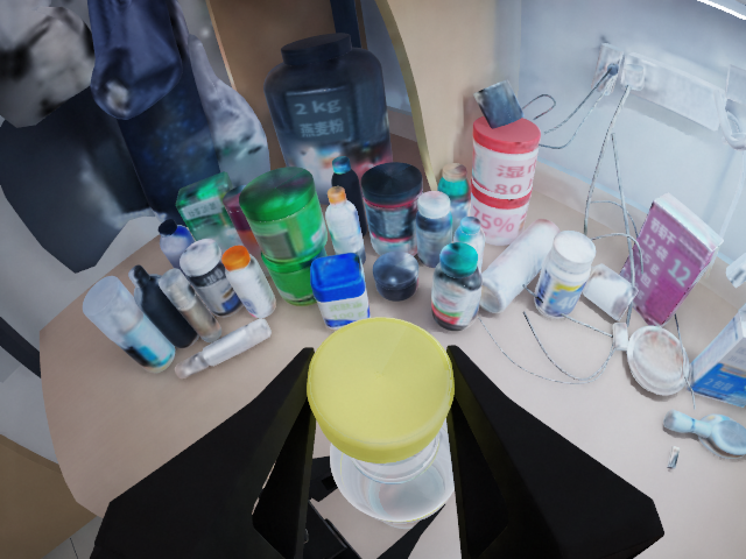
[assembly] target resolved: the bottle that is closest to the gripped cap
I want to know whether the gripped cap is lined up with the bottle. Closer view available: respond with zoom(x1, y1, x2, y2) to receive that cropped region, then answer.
zoom(260, 260, 490, 490)
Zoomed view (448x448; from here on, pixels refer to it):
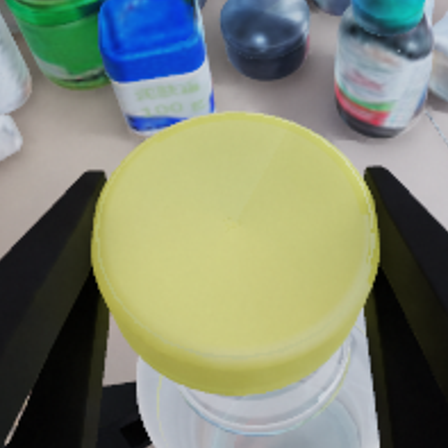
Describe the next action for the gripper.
Swing the gripped cap's upper end 6° left, pivoting on its lower end. Shift the gripped cap 2.6 mm farther from the camera. Then push it straight on.
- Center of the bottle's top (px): [249, 312]
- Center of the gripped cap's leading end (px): [235, 273]
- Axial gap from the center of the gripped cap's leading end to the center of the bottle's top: 27.9 mm
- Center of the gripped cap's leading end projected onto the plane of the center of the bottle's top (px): [251, 324]
